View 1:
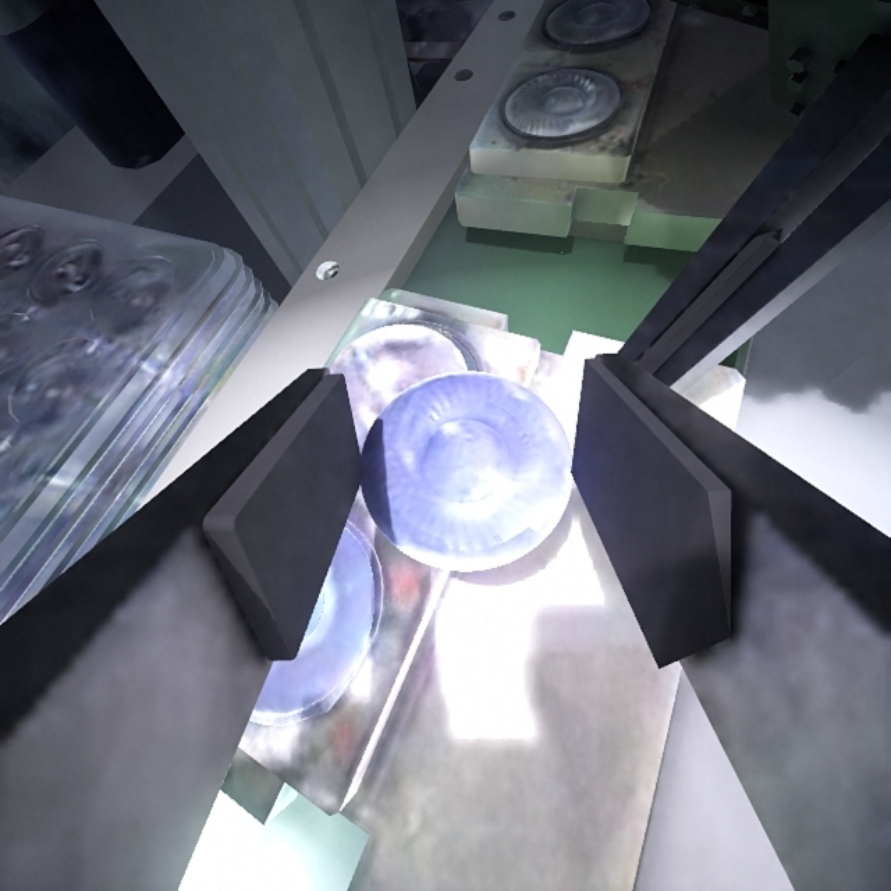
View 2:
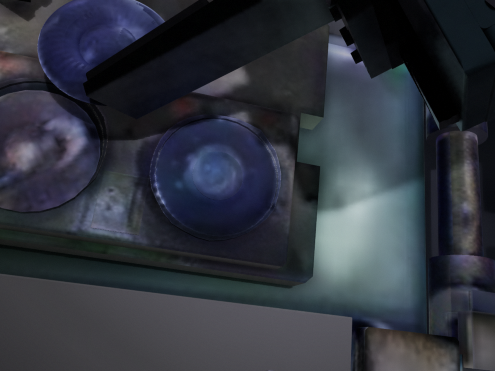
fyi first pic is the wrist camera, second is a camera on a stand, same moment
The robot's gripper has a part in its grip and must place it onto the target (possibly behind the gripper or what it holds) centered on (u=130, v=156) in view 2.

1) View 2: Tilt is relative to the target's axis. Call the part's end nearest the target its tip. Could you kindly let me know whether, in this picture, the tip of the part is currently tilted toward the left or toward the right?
The tip is tilted toward the right.
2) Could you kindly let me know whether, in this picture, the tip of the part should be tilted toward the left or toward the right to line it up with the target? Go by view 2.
The tip should be tilted toward the left.
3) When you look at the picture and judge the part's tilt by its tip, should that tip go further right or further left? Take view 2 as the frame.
The tip should go further left.
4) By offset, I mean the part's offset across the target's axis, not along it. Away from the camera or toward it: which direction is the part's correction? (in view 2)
Toward the camera.
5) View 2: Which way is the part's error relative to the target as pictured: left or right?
Left
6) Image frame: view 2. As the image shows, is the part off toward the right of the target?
No
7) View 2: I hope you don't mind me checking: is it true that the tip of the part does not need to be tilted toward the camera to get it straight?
Yes
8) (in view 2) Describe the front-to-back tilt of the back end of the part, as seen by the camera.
Leaning away from the camera
